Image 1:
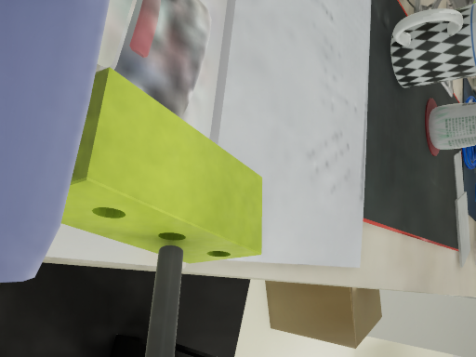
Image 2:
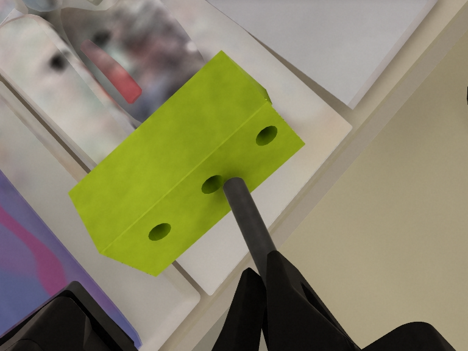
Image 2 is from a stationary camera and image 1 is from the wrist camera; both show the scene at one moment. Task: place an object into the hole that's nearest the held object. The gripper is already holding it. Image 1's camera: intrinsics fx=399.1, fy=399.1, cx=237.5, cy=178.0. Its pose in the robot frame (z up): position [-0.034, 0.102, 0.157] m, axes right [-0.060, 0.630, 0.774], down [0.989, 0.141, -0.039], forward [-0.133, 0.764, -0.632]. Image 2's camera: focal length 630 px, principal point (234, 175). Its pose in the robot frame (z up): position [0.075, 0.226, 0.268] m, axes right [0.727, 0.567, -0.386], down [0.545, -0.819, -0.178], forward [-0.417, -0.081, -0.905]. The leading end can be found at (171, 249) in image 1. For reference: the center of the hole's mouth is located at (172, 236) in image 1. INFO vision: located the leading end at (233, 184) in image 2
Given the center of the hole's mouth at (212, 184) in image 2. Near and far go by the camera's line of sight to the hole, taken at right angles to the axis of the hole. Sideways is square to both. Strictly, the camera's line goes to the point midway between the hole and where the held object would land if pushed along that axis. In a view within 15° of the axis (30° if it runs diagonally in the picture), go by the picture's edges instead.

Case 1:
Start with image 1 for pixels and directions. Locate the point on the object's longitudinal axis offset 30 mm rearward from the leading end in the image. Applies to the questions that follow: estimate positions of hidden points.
(162, 333)
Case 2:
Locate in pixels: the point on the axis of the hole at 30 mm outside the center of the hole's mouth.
(162, 326)
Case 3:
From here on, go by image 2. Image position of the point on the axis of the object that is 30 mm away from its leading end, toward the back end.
(259, 242)
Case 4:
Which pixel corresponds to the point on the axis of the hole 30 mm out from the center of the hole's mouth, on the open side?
(252, 239)
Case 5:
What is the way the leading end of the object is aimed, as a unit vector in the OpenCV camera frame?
[-0.32, -0.69, 0.65]
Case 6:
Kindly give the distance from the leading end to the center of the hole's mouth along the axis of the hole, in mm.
2.9 mm
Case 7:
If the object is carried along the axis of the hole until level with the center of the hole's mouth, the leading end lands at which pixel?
(229, 179)
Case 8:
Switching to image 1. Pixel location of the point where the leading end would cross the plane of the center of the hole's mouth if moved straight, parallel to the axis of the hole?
(172, 242)
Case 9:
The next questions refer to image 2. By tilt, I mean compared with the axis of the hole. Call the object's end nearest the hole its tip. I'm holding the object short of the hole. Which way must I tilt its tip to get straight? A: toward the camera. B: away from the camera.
A
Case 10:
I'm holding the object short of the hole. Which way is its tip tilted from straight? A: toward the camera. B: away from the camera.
B
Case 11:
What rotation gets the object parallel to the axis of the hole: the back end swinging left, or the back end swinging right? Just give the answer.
right
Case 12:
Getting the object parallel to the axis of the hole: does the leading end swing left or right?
left
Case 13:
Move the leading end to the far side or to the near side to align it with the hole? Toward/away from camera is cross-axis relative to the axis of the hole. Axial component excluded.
near side
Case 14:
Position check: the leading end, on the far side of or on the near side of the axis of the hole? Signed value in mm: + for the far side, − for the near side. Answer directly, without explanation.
4.1
